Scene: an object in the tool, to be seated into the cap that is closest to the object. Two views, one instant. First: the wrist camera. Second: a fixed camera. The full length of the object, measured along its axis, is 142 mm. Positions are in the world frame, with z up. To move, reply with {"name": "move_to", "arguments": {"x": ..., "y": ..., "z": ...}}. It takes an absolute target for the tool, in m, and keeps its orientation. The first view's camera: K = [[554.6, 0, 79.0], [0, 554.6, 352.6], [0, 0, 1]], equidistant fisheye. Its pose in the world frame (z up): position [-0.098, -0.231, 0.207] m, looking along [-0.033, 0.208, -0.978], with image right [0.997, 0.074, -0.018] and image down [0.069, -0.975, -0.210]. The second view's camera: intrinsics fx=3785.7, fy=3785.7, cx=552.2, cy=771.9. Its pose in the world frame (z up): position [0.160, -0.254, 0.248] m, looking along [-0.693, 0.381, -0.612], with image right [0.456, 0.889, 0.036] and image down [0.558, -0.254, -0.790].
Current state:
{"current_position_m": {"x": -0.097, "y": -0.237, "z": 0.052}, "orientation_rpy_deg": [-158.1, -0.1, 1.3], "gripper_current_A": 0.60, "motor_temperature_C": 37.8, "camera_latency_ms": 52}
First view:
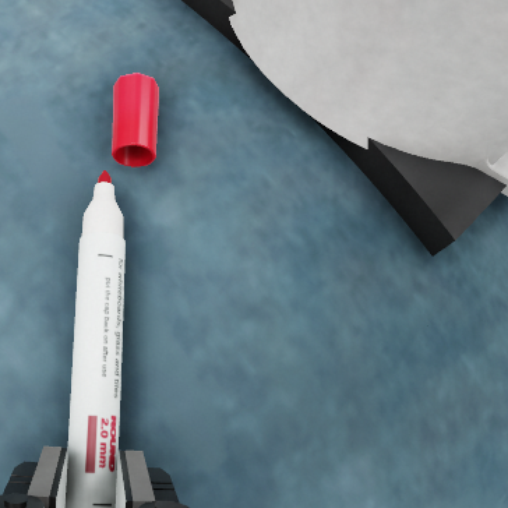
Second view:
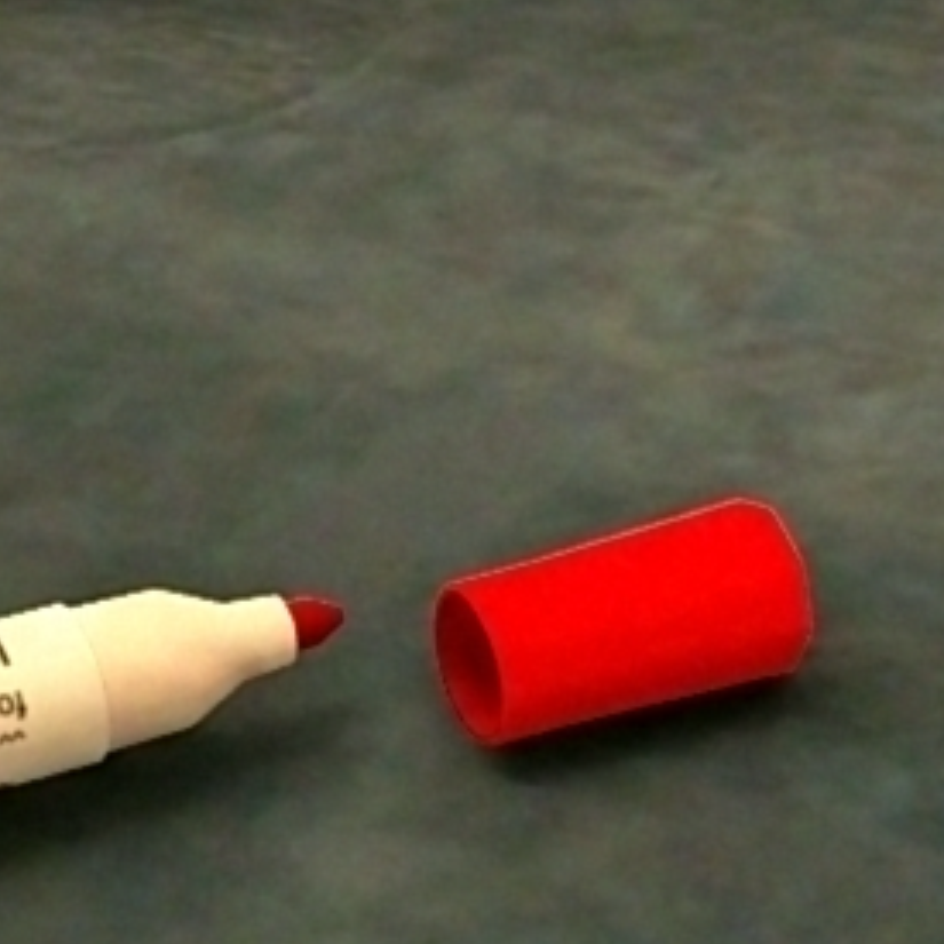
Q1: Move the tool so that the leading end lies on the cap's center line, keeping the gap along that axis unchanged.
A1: {"name": "move_to", "arguments": {"x": -0.087, "y": -0.237, "z": 0.050}}

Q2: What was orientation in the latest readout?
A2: [-158.1, -0.1, 1.3]
